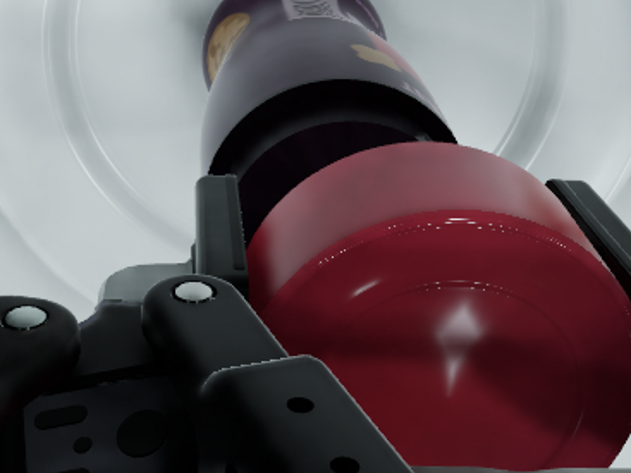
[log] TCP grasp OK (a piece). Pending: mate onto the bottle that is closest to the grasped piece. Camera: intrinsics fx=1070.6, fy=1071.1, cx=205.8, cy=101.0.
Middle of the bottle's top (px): (345, 235)
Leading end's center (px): (410, 303)
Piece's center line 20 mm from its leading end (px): (440, 389)
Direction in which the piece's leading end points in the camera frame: [0.00, -0.36, 0.93]
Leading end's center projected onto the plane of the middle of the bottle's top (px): (373, 200)
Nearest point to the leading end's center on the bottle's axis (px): (376, 343)

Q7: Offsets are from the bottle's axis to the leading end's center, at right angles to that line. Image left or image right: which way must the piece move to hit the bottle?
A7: Image left

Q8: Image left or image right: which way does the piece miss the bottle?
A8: Image right

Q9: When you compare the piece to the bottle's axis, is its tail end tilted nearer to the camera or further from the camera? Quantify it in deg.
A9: Further, 1 degree

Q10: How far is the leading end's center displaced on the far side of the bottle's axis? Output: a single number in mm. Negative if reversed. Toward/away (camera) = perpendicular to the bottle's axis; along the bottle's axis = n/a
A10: -5

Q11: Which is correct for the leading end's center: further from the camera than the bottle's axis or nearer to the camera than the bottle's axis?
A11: Nearer

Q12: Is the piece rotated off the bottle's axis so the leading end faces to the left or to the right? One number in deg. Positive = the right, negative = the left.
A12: 1
